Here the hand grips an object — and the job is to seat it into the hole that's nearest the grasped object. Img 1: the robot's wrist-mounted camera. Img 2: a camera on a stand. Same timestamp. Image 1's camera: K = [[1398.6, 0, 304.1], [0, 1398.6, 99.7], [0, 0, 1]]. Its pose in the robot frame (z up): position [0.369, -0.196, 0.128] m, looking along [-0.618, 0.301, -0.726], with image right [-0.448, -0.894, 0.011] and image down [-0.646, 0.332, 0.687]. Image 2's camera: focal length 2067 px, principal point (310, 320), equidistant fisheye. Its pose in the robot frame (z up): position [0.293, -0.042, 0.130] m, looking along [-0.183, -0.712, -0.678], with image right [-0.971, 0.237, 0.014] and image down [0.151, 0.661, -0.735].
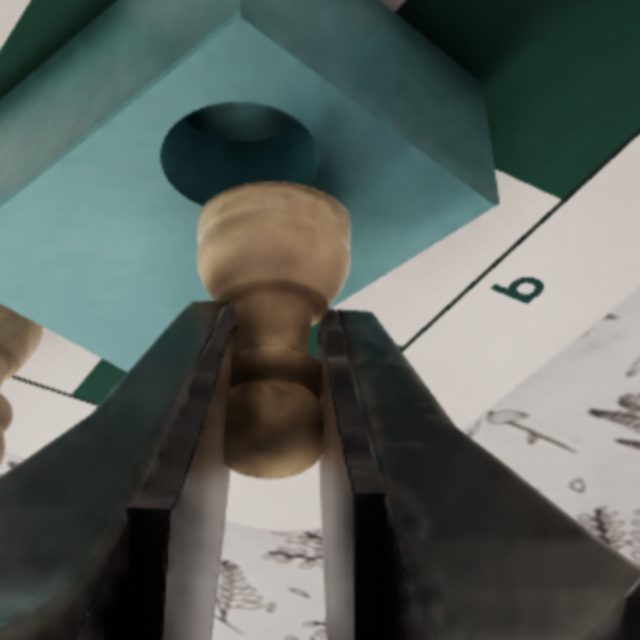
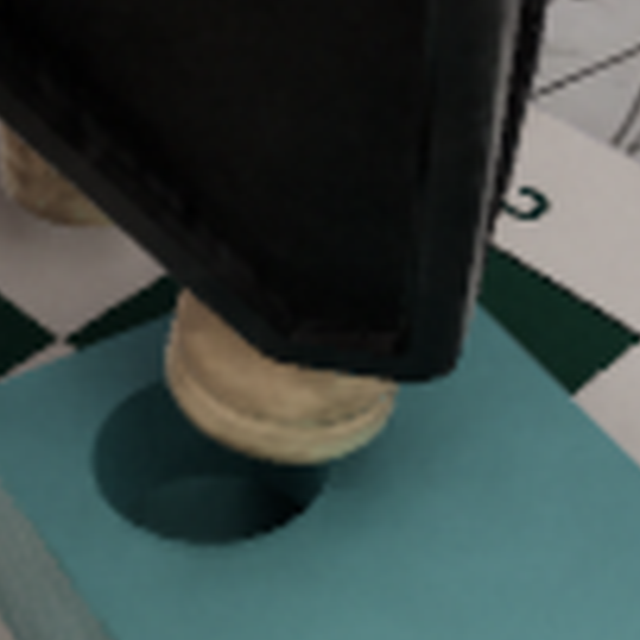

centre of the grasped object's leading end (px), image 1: (274, 221)
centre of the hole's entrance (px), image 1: (239, 159)
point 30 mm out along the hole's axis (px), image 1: (232, 392)
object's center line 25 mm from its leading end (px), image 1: (268, 441)
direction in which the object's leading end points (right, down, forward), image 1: [0.01, -0.80, 0.60]
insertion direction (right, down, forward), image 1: [-0.01, -0.69, 0.73]
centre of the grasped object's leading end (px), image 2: (280, 376)
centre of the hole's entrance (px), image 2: (211, 454)
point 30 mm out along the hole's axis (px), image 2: (201, 121)
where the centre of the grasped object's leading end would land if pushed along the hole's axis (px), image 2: (280, 428)
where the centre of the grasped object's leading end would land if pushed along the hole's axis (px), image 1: (274, 185)
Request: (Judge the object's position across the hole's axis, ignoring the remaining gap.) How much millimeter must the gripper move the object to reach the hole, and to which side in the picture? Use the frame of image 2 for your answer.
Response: 5.0 mm to the left
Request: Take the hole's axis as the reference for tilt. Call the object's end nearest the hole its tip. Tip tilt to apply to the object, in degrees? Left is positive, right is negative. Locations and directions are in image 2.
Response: -9°
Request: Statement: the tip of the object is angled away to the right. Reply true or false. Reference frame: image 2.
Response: false
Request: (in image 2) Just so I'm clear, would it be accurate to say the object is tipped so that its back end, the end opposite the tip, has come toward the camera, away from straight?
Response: Yes
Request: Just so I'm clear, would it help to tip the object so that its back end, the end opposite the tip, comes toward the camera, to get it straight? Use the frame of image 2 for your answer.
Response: No
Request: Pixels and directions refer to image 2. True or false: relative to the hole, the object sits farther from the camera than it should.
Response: True
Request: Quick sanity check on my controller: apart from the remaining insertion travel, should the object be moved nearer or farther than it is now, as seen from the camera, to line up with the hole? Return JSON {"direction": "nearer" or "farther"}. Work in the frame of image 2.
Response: {"direction": "nearer"}
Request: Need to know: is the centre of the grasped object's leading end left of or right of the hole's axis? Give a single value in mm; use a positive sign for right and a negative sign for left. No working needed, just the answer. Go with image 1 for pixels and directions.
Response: +3.9
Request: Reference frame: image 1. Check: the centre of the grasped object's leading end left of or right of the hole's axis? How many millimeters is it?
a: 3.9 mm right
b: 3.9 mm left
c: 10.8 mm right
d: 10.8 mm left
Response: a
